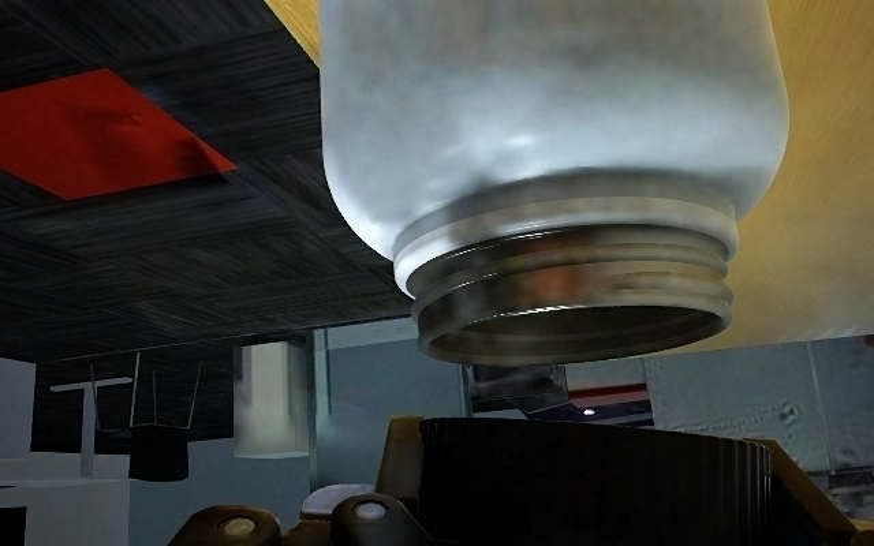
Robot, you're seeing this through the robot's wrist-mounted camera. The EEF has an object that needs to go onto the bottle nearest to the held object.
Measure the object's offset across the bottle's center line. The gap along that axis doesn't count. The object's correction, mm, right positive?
-1 mm
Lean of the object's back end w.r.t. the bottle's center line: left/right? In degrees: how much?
9 deg left
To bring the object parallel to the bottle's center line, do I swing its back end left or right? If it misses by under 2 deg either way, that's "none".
Right
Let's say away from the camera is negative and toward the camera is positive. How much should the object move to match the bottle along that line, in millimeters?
+16 mm
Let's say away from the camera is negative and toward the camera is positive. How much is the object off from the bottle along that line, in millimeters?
-16 mm
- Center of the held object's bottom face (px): [587, 434]
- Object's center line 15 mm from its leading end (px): [584, 511]
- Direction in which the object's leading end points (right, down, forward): [0.09, -0.97, 0.24]
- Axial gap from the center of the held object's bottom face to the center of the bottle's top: 16 mm
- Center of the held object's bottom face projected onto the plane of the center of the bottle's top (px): [578, 353]
